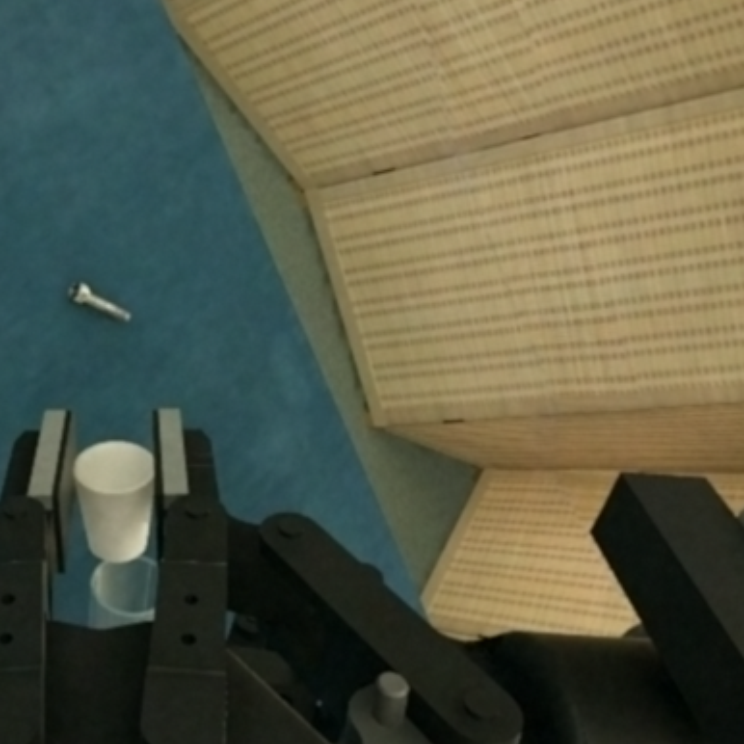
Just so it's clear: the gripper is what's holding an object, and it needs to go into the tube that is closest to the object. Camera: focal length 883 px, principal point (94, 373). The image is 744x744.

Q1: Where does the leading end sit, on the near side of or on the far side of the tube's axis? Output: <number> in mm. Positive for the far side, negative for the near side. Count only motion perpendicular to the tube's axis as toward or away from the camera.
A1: 7.8
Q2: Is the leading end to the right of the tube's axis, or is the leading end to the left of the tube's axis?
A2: left
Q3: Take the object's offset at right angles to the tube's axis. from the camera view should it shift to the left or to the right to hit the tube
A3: to the right
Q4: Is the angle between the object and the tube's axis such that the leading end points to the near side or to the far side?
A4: near side
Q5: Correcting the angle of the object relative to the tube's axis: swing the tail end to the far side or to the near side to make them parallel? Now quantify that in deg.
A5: 2° to the near side
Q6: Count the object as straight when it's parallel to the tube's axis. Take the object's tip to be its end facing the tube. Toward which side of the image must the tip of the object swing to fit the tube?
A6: Left
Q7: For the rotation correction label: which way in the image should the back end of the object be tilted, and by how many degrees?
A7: Right, 5°
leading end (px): (117, 543)
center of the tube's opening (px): (131, 582)
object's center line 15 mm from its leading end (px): (116, 500)
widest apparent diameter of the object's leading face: 58 px
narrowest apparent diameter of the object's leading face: 40 px
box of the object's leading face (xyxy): [88, 523, 146, 564]
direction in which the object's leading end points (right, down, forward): [0.04, 0.84, 0.54]
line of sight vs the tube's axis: 42°
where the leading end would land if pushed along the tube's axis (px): (116, 558)
